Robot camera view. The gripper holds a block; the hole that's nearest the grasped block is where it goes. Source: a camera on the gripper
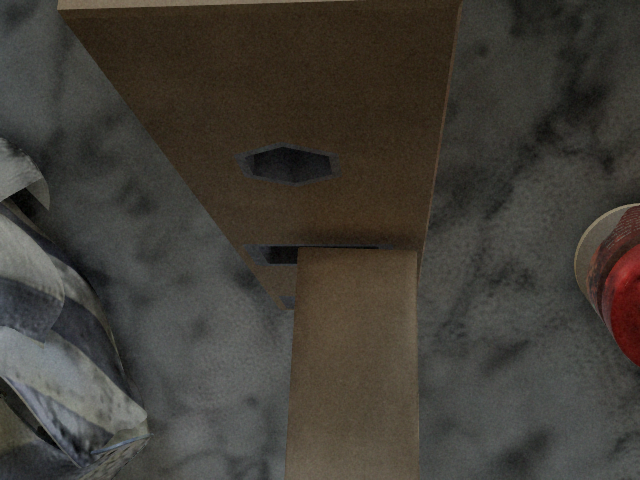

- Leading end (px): (356, 259)
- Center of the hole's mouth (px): (320, 255)
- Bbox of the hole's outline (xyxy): [257, 246, 379, 264]
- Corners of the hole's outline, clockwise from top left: (257, 246), (378, 246), (379, 264), (268, 263)
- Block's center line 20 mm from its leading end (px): (354, 346)
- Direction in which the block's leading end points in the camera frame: [0.04, -0.91, 0.42]
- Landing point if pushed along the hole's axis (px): (356, 242)
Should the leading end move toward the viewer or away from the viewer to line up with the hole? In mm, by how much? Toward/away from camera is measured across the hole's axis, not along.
Away, 12 mm
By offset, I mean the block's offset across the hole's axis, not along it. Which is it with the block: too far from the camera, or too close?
Too close to the camera, 12 mm.
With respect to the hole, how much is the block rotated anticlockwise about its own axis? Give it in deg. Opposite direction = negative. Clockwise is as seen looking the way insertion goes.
-4
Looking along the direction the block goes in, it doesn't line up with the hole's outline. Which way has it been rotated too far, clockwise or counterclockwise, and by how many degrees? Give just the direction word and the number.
clockwise 4
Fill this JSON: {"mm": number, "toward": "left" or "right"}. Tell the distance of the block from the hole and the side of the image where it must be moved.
{"mm": 8, "toward": "left"}
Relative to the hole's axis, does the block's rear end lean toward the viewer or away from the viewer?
Toward
